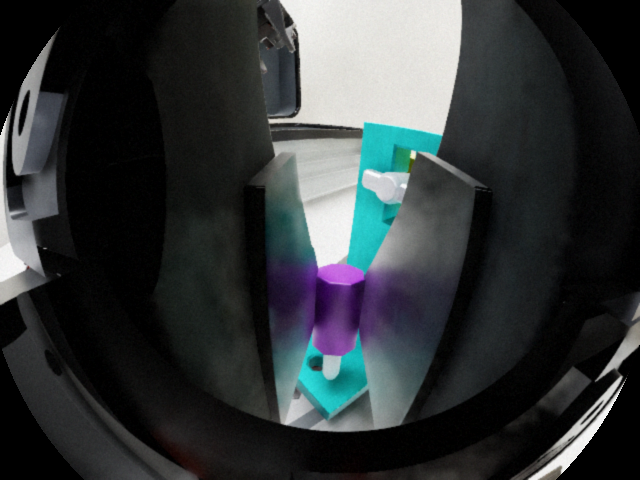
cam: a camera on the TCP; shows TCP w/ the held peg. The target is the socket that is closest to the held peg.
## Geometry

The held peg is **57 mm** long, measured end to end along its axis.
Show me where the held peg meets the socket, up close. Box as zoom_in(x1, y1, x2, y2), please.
zoom_in(260, 310, 380, 430)
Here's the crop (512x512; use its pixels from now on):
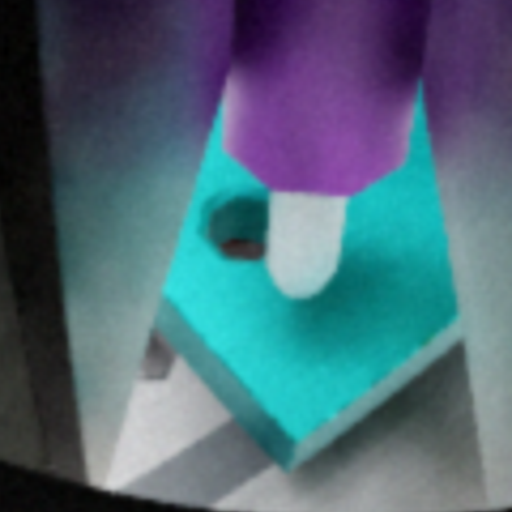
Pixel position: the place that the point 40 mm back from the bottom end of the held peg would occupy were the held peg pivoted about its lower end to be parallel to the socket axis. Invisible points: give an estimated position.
(342, 74)
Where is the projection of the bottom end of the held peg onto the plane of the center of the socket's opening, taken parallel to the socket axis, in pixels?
(297, 292)
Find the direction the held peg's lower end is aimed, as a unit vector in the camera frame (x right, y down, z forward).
[-0.04, 0.96, 0.28]
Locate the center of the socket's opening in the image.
(246, 223)
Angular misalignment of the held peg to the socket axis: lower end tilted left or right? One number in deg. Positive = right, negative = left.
2.6
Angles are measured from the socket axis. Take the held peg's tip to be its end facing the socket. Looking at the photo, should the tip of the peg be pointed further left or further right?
It should be pointed further left.
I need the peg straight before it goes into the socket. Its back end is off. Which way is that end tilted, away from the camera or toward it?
Away from the camera.
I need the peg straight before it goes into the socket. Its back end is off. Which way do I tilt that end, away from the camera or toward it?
Toward the camera.
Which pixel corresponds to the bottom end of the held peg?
(299, 282)
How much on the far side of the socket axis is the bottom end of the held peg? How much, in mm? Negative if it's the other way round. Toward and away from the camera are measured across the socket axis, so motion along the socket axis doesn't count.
-9
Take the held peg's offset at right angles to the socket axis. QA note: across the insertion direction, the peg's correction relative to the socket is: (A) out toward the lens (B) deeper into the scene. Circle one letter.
B
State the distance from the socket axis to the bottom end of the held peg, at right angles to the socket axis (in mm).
11 mm
